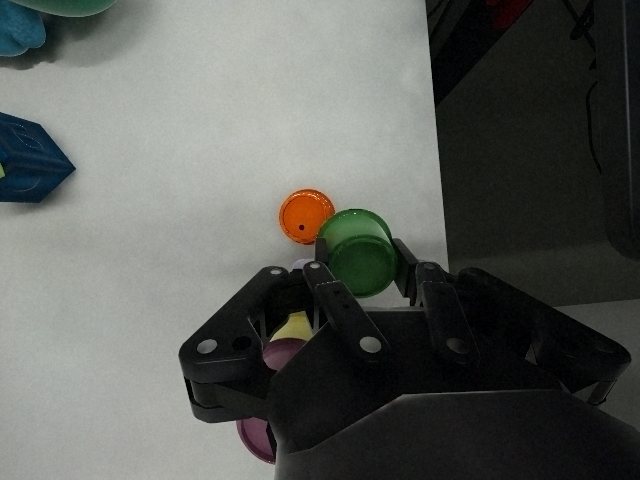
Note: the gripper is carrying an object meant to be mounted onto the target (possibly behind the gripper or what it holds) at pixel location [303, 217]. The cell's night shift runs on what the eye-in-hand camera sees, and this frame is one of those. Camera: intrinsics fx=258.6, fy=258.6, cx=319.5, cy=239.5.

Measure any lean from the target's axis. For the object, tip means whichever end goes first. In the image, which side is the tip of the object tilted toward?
Left

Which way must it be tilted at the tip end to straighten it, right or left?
right

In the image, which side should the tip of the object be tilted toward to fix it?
Right

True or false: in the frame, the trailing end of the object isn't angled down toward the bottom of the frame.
False

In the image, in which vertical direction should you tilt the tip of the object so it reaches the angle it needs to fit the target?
Down

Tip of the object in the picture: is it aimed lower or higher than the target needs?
higher

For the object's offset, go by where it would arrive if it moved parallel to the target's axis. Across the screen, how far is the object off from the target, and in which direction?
38 mm to the right

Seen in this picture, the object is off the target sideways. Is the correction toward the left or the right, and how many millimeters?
Toward the left, 38 mm

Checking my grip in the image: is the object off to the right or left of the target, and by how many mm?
Right, 38 mm

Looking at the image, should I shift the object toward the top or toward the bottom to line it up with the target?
Shift it toward the top of the image.
